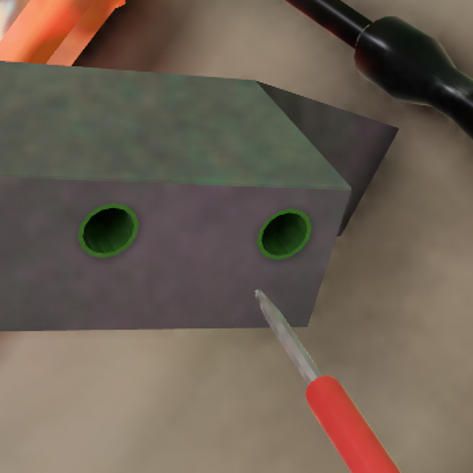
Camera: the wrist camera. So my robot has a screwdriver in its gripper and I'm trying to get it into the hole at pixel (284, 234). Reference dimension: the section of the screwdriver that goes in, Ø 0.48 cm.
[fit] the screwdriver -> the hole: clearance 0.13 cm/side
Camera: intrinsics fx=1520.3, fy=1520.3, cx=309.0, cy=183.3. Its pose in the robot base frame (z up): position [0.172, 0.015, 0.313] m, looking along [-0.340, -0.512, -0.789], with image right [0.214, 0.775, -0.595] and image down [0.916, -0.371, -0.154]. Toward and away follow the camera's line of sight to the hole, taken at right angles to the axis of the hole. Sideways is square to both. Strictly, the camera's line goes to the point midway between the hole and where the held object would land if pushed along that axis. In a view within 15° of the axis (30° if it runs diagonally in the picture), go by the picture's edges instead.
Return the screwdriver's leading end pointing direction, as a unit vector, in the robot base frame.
[-0.79, -0.52, -0.32]
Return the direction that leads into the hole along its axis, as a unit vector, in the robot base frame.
[-0.80, -0.54, -0.28]
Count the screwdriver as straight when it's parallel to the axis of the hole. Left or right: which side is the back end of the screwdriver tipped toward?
Left
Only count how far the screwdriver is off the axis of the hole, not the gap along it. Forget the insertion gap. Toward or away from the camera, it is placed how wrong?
Too much toward the camera
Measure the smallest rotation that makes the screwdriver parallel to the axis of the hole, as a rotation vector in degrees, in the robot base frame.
[-1, 2, 1]
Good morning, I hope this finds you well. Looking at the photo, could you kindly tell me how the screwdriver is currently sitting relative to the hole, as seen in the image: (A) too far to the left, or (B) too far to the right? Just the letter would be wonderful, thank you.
A
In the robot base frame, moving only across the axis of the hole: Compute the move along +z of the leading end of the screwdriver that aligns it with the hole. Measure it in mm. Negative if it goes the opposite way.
-11.3
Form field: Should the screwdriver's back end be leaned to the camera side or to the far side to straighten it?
The back end should be leaned 2° to the far side.
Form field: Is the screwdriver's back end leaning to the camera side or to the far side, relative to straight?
The back end leans 2° to the camera side.
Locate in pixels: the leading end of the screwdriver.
[257, 292]
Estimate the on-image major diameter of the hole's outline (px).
49 px
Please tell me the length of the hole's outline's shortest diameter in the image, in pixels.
37 px
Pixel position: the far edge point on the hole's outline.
[295, 249]
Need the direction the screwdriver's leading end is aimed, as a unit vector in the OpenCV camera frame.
[-0.38, -0.49, 0.78]
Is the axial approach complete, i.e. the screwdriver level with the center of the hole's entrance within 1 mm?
no
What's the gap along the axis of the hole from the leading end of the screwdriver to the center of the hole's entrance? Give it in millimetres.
16.8 mm
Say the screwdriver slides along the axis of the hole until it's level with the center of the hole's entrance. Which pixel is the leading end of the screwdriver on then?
[211, 228]
